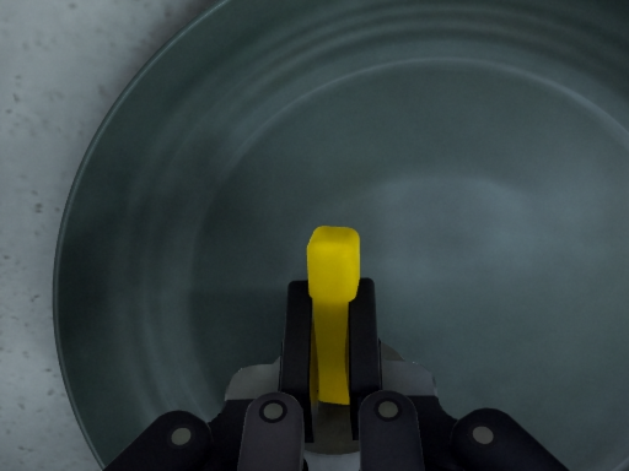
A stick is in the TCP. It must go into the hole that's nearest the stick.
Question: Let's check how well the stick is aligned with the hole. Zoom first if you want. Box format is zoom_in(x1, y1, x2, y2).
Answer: zoom_in(210, 261, 420, 471)
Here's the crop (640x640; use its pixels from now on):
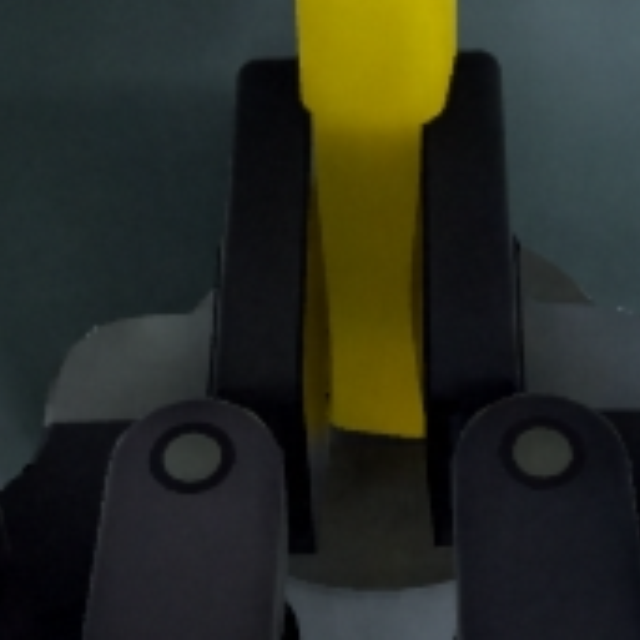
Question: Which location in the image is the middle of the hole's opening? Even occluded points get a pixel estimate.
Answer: (387, 386)
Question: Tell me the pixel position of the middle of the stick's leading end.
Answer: (389, 400)
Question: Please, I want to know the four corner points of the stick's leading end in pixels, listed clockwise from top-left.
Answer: (342, 352), (456, 365), (439, 451), (318, 436)
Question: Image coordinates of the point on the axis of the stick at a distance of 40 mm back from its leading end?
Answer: (378, 50)
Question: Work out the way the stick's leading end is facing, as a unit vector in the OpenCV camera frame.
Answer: [0.04, 0.86, 0.50]
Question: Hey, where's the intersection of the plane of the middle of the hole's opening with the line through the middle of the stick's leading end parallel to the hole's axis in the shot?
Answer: (391, 416)
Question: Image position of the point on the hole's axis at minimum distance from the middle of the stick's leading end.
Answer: (385, 369)
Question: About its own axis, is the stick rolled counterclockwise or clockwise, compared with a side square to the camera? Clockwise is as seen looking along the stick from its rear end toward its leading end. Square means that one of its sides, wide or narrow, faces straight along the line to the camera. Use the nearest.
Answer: Clockwise
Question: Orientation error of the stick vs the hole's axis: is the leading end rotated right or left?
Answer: Left
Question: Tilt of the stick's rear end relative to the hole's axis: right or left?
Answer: Right
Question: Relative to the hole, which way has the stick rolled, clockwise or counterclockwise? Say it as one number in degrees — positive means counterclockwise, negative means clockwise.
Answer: -8.6
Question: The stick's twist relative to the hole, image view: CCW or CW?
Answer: CW
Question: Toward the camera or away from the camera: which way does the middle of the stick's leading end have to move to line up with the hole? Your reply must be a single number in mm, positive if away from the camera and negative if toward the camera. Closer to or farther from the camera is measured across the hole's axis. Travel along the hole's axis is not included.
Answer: 3.7
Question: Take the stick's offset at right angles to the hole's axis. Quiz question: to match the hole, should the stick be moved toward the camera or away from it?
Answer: Away from it
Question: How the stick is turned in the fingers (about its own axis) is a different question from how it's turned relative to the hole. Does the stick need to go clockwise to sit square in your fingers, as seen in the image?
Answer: No
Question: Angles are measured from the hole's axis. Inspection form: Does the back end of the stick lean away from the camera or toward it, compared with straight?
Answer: The back end leans 5.6° away from the camera.
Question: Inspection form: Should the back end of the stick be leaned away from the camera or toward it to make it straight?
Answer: The back end should be leaned 5.6° toward the camera.
